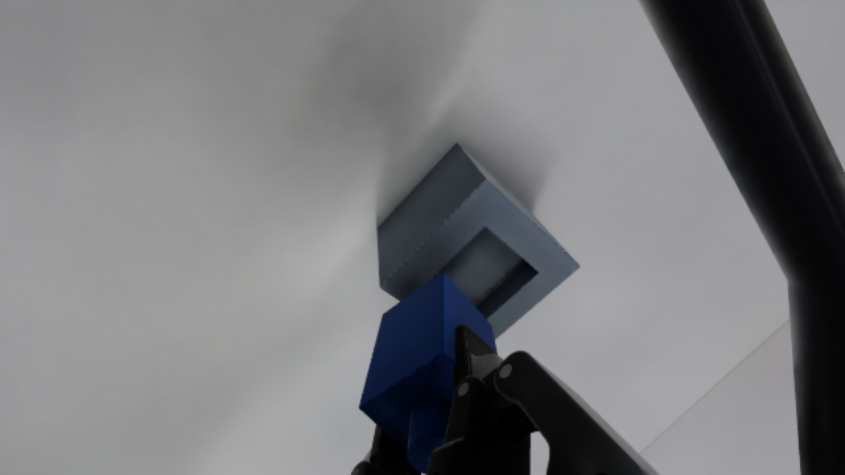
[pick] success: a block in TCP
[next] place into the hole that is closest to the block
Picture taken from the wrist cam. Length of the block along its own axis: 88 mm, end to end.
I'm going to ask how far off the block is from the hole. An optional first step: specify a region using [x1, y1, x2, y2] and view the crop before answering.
[260, 125, 610, 475]
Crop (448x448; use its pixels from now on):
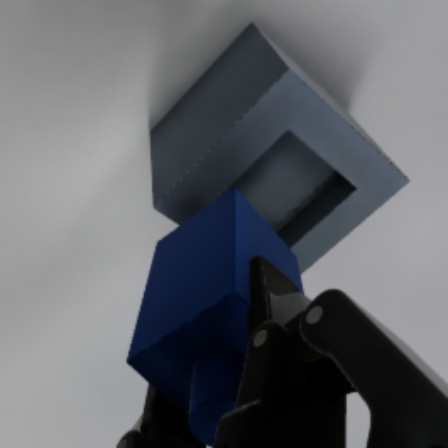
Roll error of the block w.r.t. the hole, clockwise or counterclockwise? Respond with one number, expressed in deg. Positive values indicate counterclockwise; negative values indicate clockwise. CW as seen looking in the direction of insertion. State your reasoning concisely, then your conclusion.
Across its leading end, its midline runs from (188, 275) to (266, 222)
Matched to the hole, that would run from (193, 279) to (261, 217)
So it's rolled about 8° clockwise
Final answer: -8
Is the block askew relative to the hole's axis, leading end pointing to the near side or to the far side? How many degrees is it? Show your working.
Leading end at (226, 249)
50 mm back along its center line: (225, 328)
If it were straight, that would be at (248, 339)
The difference has a component of 15.9 px to the near side
At about 1.99 px/mm, that's 15.9 / 1.99 = 8.0 mm
Its rear end leans asin(8.0 / 50) = 9° that way, so its leading end points to the far side
Final answer: Far side, 9 deg
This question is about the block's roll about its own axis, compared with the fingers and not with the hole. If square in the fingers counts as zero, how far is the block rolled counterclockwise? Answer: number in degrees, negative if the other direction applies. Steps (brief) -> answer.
Across its leading end, its midline runs from (188, 275) to (266, 222)
Square in the fingers, that would run from (193, 279) to (261, 217)
So it's rolled about 8° clockwise
Final answer: -8
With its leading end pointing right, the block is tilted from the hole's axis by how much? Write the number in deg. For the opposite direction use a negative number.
7
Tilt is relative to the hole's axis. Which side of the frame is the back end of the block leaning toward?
Left
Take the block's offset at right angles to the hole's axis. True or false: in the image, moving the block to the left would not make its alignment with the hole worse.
False
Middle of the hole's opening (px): (285, 196)
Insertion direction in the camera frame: [-0.12, -0.46, 0.88]
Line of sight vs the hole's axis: 37 deg
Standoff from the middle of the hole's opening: 23.6 mm
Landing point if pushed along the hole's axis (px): (218, 218)
